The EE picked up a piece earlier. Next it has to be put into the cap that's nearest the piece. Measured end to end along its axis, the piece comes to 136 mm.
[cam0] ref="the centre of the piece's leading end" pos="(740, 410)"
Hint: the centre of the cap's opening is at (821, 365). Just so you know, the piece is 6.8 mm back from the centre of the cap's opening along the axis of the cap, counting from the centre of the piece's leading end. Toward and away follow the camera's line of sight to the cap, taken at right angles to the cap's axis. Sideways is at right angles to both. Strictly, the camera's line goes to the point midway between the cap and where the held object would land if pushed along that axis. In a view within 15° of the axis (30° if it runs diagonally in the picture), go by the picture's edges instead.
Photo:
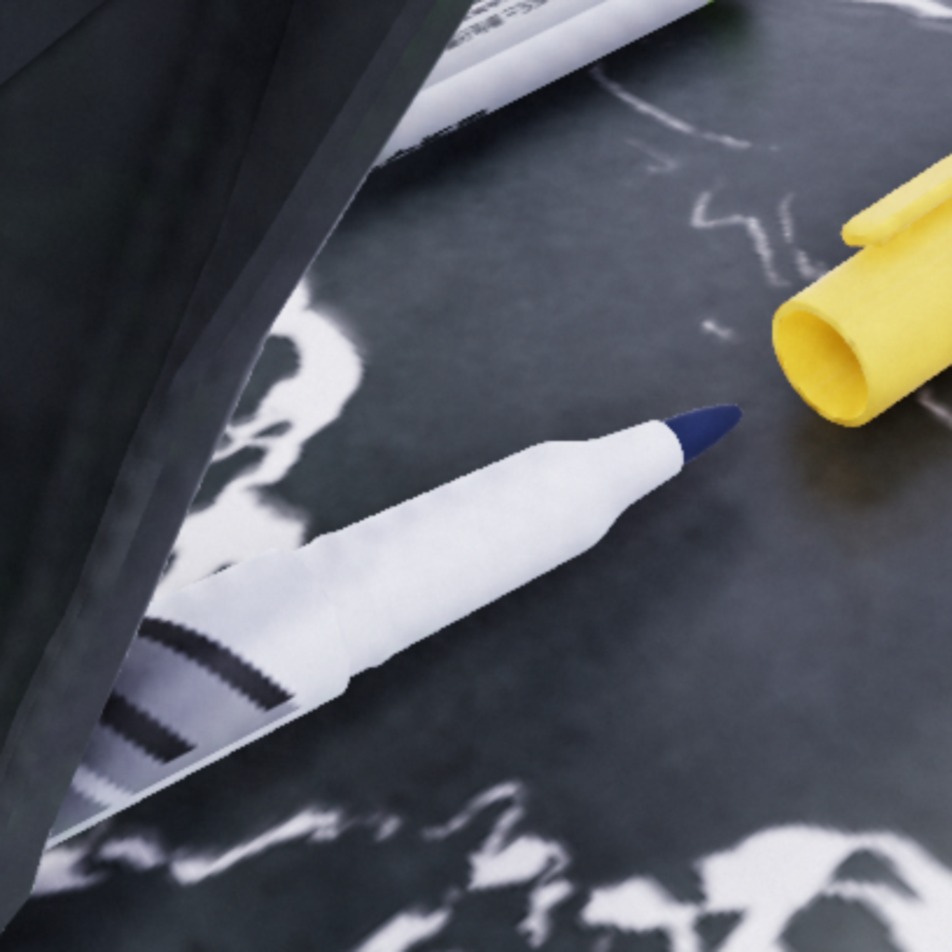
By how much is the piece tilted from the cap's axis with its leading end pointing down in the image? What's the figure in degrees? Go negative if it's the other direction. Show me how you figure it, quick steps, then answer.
Leading end at (740, 410)
30 mm back along its center line: (402, 574)
If it were straight, that would be at (410, 636)
The difference has a component of 54.7 px up in the image
At about 15.41 px/mm, that's 54.7 / 15.41 = 3.5 mm
Its rear end leans asin(3.5 / 30) = 7° that way, so its leading end points down in the image
Final answer: 7
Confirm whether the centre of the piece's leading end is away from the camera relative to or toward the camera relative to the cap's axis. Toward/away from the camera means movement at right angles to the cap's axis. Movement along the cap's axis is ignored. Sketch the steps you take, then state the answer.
Leading end at (740, 410), cap at (821, 365)
Gap along the axis ≈ 6.8 mm
Pushed straight in, it lands at (804, 366)
Its miss has a component of 14.5 px away from the camera
Scale that way ≈ 6.91 px/mm
Offset = 14.5 / 6.91 = 2.1 mm
Final answer: Away
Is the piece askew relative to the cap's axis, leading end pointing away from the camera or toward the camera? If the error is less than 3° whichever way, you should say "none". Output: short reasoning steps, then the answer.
If it were straight, the piece would be seen about 62° from end-on
It's seen about 53° from end-on
Its rear end leans 62 - 53 = 9° toward the camera, so its leading end points away from the camera
Final answer: Away
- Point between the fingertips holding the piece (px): (15, 778)
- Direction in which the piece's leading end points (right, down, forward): [0.77, -0.32, 0.56]
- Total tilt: 11°
